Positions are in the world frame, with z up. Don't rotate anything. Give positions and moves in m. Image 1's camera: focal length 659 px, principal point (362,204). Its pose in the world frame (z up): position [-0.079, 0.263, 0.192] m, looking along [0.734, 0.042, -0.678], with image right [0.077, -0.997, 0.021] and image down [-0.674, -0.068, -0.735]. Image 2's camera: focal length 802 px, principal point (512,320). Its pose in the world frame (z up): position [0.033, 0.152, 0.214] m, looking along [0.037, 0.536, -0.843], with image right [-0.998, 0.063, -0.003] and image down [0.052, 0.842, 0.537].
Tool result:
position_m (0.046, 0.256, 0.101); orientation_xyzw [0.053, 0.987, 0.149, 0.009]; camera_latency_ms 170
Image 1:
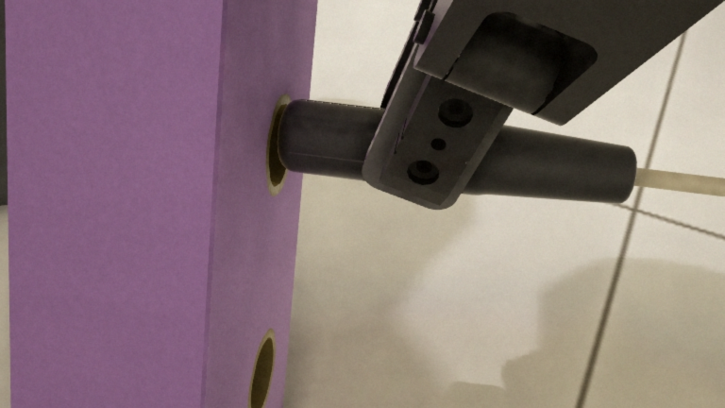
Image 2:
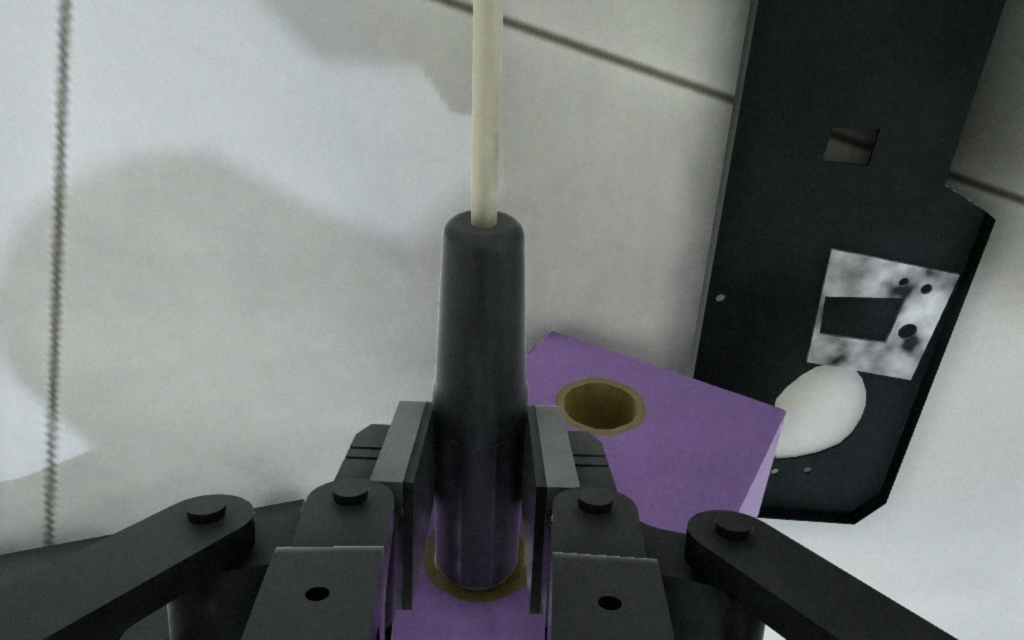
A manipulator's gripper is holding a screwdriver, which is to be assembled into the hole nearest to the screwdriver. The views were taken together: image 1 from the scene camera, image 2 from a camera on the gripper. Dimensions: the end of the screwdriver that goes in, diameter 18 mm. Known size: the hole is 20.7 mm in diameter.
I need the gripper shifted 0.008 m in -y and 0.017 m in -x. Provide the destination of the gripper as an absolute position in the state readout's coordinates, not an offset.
(0.029, 0.248, 0.101)
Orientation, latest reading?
[0.053, 0.987, 0.149, 0.009]
